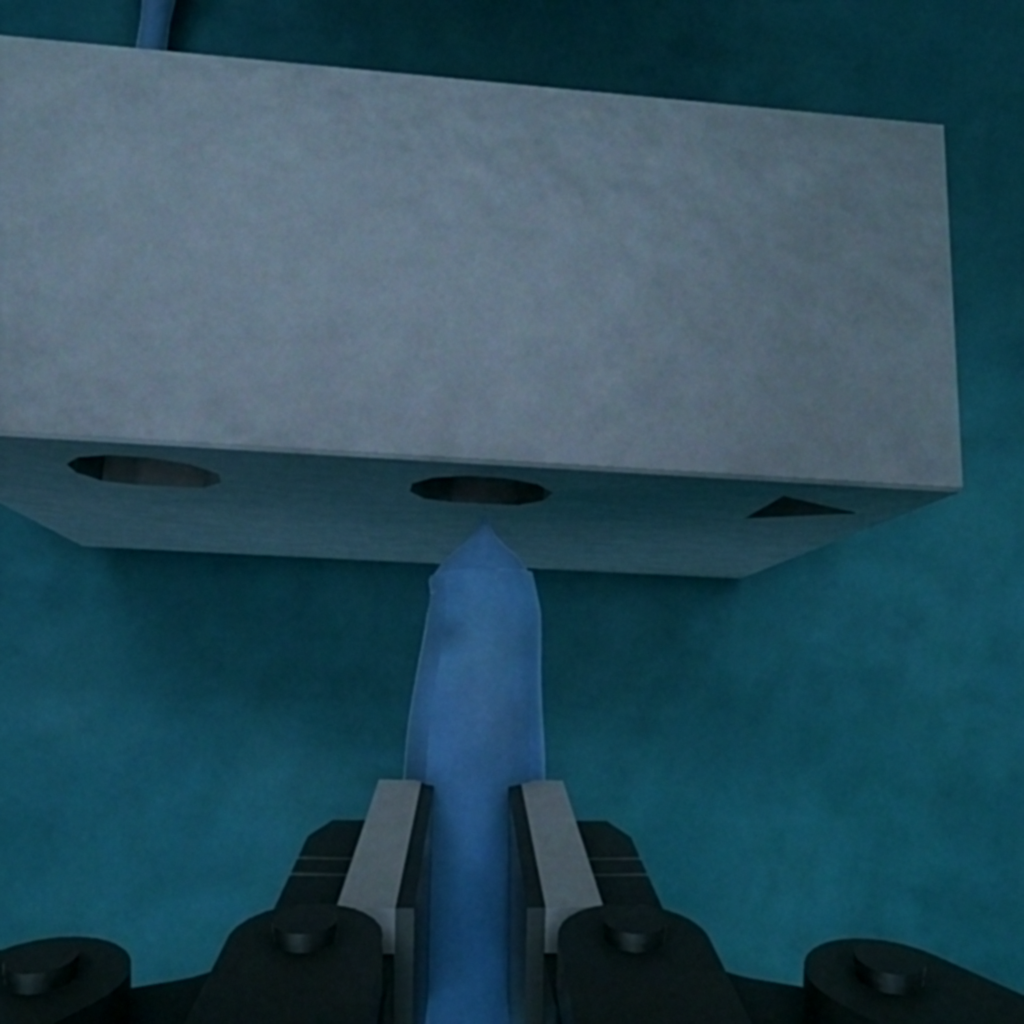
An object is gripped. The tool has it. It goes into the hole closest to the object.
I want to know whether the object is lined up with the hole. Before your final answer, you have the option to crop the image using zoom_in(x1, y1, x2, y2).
zoom_in(150, 424, 750, 1024)
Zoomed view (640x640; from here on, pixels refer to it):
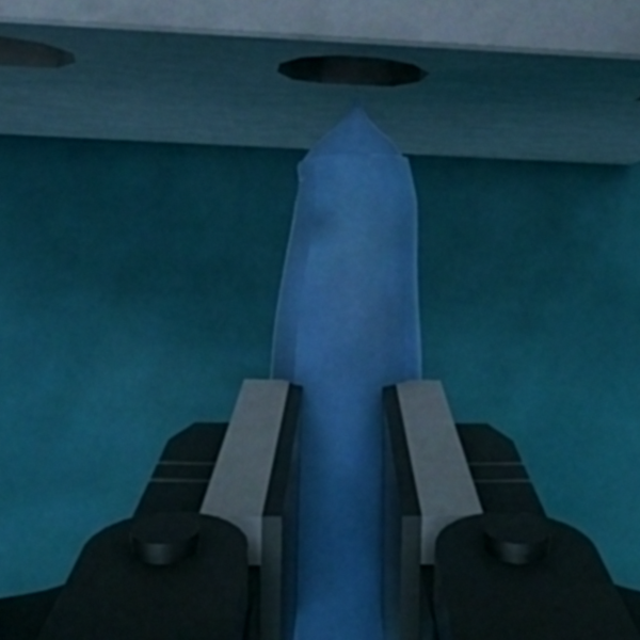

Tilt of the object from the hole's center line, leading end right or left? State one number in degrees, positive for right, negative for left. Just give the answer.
0

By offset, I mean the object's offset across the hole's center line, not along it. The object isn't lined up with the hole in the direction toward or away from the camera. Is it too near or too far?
Too near

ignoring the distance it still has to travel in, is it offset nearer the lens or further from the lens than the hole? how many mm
nearer the lens, 2.8 mm

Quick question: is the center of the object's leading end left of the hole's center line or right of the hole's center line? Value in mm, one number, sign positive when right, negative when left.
+0.6

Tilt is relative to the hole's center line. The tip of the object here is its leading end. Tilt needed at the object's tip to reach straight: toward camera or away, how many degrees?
Toward, 3°

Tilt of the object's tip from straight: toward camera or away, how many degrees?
Away, 3°
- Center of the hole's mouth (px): [353, 72]
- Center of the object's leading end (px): [357, 95]
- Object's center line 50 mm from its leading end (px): [338, 530]
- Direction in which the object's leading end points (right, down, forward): [0.04, -0.97, 0.25]
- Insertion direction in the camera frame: [0.03, -0.98, 0.20]
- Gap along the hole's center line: 3.5 mm
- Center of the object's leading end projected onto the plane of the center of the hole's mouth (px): [358, 67]
